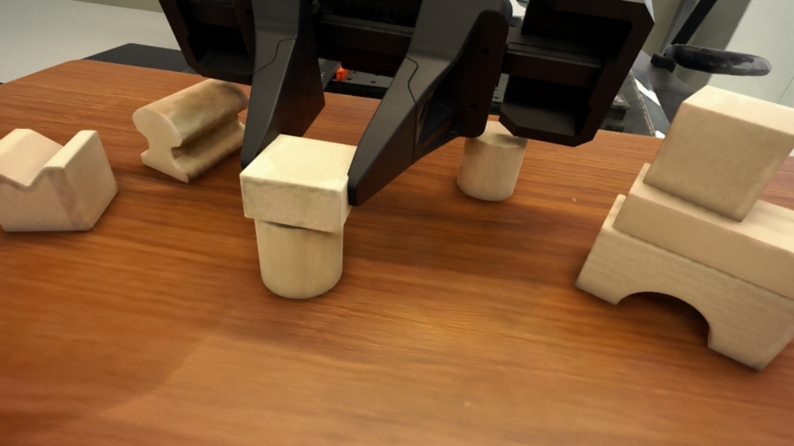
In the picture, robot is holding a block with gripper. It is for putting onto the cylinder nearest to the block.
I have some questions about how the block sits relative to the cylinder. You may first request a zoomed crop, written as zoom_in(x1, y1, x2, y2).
zoom_in(200, 90, 410, 300)
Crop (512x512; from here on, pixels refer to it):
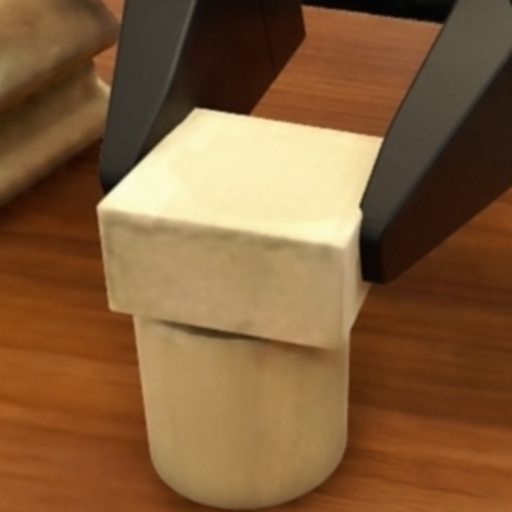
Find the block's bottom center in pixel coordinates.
[263, 270]
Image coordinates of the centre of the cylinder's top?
[242, 273]
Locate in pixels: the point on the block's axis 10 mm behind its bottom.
[261, 203]
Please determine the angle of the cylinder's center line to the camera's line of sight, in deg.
56°
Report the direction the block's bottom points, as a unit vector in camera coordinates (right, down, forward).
[-0.10, 0.81, 0.57]
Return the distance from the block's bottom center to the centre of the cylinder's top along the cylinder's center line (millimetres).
2.1 mm
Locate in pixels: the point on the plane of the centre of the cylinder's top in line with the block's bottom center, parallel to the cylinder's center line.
[263, 283]
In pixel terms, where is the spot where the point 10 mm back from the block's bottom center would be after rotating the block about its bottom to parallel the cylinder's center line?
[260, 204]
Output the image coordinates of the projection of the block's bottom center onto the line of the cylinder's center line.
[241, 260]
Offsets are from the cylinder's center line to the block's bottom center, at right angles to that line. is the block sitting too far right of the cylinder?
yes
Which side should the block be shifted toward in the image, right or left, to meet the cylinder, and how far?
Left, 2.7 mm
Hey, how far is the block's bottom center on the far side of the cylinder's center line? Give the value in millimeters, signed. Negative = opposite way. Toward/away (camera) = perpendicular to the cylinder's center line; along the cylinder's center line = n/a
-2.5
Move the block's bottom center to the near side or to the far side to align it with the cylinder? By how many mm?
far side, 2.5 mm
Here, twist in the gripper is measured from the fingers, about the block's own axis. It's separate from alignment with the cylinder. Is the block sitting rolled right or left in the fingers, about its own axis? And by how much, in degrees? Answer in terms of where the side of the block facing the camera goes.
right, 5°
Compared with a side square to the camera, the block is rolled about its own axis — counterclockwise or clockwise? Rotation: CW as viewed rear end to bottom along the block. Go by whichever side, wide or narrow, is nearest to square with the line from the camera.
clockwise
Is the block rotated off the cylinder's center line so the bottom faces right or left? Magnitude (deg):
left, 1°
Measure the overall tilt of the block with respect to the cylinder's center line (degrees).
1°
